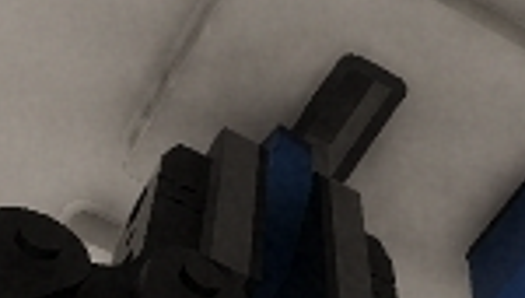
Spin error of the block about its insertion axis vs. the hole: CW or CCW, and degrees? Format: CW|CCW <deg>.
CW 8
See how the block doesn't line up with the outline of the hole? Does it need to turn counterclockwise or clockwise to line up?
counterclockwise
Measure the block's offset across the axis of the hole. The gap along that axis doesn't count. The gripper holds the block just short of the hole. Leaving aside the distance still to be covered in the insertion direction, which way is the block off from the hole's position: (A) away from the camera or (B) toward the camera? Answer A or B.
A
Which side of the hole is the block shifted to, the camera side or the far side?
The far side, 7.1 mm.
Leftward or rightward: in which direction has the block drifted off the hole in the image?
Leftward
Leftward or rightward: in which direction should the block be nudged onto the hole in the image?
Rightward
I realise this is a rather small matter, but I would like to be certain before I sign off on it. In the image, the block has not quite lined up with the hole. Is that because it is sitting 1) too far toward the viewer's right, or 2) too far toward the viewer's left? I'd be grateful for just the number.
2
